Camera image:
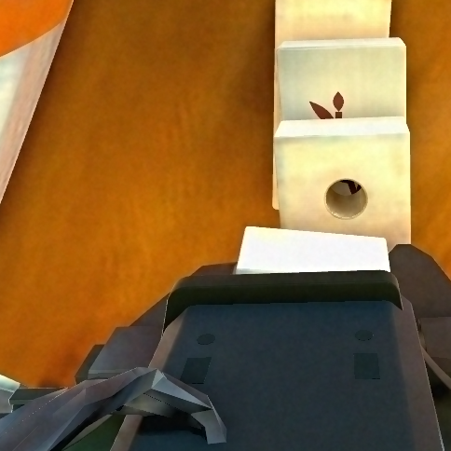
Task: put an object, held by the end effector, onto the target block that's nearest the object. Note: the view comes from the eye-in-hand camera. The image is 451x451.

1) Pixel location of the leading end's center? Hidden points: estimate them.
[310, 285]
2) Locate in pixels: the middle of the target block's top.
[344, 195]
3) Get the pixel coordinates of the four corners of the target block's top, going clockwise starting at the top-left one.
[272, 136], [410, 130], [411, 251], [282, 256]
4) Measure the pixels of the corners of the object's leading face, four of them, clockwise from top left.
[245, 225], [386, 237], [368, 338], [241, 329]
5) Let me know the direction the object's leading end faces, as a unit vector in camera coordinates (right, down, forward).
[-0.02, -0.50, 0.86]
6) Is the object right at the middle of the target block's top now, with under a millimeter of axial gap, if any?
no
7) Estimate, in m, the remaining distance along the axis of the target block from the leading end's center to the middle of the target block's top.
0.0069 m
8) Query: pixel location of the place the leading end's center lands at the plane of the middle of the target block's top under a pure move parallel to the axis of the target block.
[312, 271]
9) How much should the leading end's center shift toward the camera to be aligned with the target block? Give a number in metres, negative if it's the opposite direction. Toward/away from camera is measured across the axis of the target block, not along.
0.0197
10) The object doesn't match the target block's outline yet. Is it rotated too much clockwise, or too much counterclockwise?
It's rotated too much clockwise.
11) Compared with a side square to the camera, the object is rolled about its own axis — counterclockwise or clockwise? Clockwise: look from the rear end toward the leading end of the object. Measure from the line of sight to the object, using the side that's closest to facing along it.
clockwise
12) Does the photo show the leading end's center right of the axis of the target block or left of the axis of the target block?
left
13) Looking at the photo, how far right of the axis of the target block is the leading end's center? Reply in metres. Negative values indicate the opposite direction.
-0.0058
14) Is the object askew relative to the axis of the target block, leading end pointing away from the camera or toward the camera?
toward
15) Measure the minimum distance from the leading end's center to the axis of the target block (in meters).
0.0206 m
